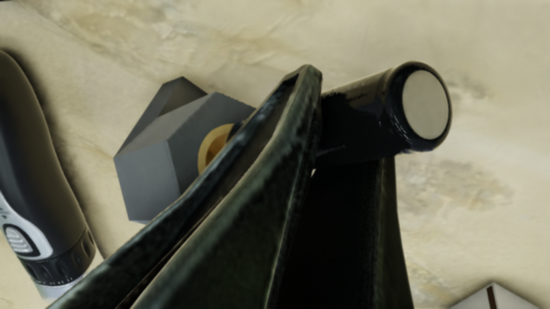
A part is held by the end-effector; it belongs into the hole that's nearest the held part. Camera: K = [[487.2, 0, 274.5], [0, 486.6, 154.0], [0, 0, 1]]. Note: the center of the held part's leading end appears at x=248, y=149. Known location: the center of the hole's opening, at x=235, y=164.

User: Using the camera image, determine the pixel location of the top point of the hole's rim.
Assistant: x=228, y=131
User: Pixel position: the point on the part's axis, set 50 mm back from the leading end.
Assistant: x=365, y=122
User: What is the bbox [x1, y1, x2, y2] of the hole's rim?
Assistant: [205, 132, 262, 197]
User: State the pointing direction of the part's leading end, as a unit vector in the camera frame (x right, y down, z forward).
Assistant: [-0.57, 0.11, 0.82]
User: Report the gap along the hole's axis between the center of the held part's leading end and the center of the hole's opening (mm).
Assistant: 1 mm
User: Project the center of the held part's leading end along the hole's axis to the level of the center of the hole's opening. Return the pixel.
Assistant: x=246, y=149
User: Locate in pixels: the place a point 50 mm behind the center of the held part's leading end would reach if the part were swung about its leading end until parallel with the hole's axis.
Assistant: x=367, y=122
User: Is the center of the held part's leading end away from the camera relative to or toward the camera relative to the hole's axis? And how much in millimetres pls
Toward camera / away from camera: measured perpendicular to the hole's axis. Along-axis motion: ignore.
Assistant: Away, 5 mm
